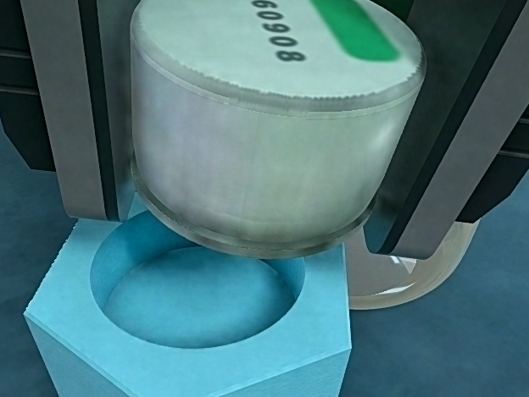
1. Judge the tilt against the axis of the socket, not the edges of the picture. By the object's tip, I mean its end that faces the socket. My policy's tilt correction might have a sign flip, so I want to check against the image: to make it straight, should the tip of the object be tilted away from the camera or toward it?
The tip should be tilted toward the camera.

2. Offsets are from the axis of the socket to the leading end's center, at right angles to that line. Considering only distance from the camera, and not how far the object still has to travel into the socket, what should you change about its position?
Move it farther from the camera

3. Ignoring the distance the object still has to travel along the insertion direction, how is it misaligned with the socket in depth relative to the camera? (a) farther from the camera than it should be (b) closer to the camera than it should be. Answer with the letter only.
b

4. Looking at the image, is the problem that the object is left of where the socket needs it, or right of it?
It's right of it.

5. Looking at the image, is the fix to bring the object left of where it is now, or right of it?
The fix is to bring it left.

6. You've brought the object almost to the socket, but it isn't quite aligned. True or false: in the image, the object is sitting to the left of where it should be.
False

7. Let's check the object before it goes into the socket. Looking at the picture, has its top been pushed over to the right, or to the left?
Right

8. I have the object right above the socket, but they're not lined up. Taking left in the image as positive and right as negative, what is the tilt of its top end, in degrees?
-6°

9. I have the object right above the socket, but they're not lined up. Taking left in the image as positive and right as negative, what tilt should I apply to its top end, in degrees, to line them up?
6°
